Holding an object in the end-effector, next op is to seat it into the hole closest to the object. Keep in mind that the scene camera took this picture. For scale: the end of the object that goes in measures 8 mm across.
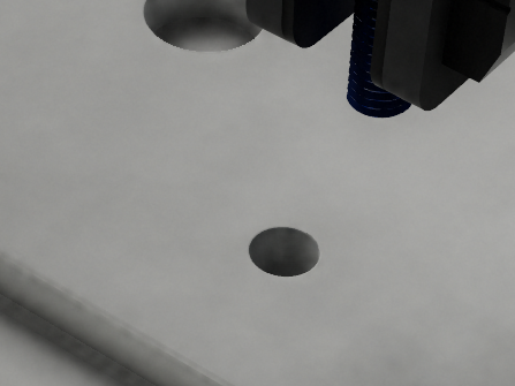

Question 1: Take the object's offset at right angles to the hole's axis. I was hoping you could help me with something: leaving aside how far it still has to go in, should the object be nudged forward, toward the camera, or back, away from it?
forward

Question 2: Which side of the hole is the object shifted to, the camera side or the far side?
The far side, 1.1 mm.

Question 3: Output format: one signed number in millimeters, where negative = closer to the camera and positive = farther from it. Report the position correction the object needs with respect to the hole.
-1.1

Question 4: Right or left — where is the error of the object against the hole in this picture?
Right

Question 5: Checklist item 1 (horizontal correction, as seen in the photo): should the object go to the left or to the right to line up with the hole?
Left
